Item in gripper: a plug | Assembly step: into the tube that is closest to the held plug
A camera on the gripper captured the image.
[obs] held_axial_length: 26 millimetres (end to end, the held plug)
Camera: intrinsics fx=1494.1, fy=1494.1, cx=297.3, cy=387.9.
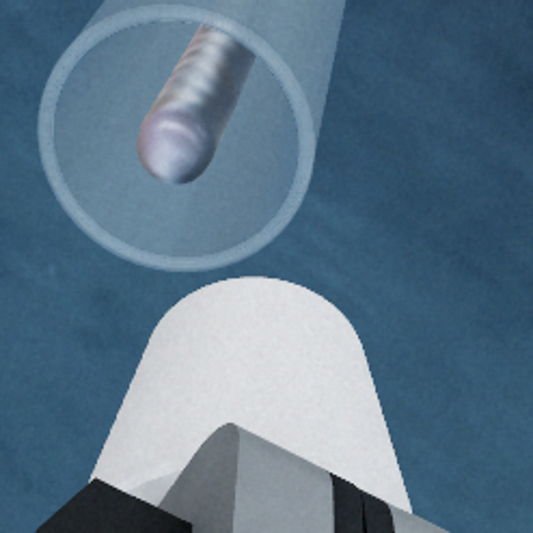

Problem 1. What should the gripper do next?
Swing the plug's tail end 5 degrees to the left and 2 degrees nearer to the camera, pivoting on its leading end. Move the plug 10.2 mm to the left and 7.4 mm nearer to the camera. Then push it straight in.
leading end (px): (255,371)
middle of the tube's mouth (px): (174,146)
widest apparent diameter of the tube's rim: 248 px
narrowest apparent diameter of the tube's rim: 231 px
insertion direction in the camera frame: [0.07, -0.47, 0.88]
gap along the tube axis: 17.0 mm
